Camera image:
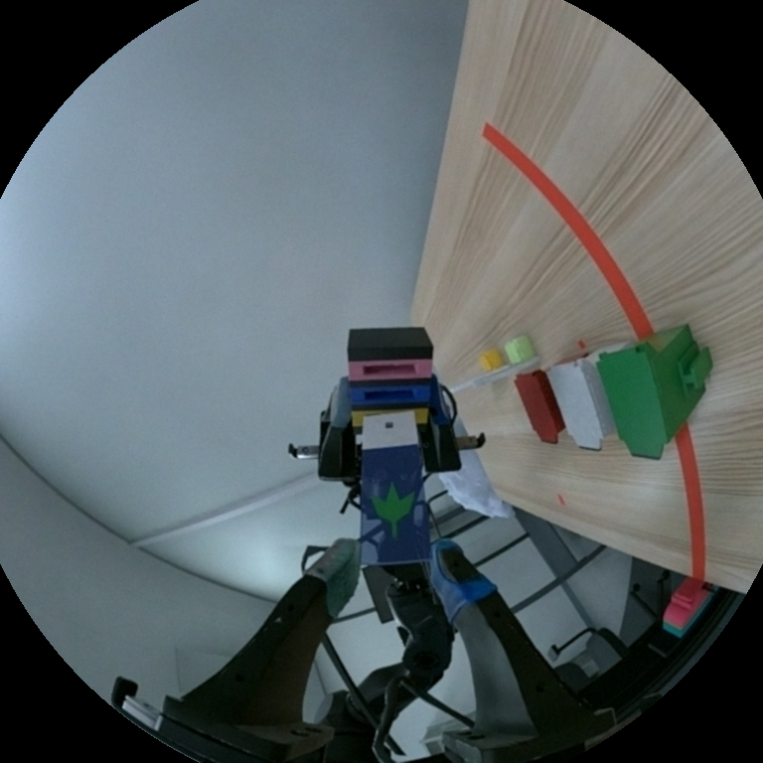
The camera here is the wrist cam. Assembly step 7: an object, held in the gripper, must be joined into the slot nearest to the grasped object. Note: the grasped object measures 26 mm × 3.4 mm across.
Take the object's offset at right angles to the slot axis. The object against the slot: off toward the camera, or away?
away
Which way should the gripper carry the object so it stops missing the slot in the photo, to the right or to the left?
It should carry it to the right.
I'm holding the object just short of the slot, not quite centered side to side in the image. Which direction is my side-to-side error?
Leftward.
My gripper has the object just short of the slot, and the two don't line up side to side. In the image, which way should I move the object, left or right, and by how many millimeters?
Right, 2.1 mm
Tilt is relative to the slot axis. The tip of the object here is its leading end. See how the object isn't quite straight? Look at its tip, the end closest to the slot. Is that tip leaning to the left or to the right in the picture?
Right
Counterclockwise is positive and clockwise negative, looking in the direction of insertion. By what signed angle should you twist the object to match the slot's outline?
-8°
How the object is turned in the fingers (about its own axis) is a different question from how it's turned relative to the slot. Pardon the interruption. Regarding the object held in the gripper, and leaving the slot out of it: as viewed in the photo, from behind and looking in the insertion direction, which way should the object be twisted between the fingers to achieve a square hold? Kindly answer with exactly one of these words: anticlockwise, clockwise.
clockwise
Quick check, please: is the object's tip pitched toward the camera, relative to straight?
Yes
